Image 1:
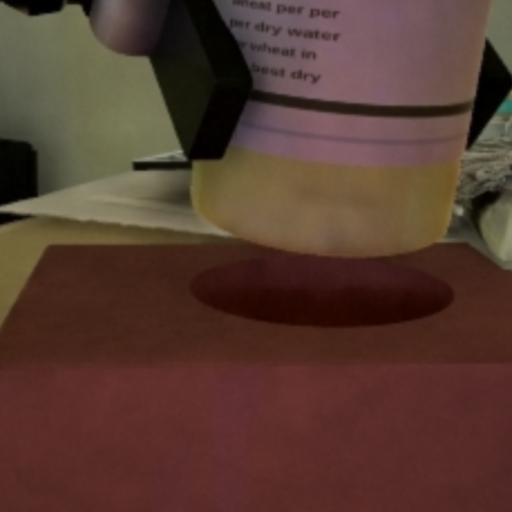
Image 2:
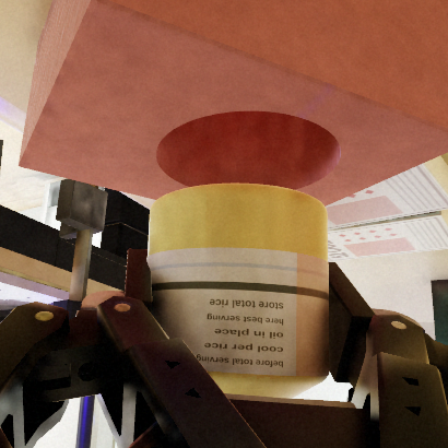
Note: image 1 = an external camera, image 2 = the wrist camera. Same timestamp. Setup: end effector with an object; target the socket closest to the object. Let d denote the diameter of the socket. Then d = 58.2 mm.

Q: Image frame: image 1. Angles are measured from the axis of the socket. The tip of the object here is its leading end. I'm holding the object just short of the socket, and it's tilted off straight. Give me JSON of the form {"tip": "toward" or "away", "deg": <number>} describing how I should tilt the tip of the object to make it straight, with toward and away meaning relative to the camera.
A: {"tip": "toward", "deg": 5}
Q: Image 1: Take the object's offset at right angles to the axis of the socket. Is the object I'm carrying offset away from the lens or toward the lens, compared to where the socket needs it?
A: It's offset toward the lens.
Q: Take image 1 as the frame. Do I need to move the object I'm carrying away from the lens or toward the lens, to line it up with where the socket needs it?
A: I need to move it away from the lens.
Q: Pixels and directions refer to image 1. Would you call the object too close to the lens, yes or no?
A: Yes
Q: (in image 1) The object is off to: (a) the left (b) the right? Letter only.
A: a
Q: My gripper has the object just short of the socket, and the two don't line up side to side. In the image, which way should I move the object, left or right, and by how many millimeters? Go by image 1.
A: Right, 1.2 mm
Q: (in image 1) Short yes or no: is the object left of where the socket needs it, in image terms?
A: Yes
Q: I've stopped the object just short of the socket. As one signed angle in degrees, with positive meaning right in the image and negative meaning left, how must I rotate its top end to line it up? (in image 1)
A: -5°
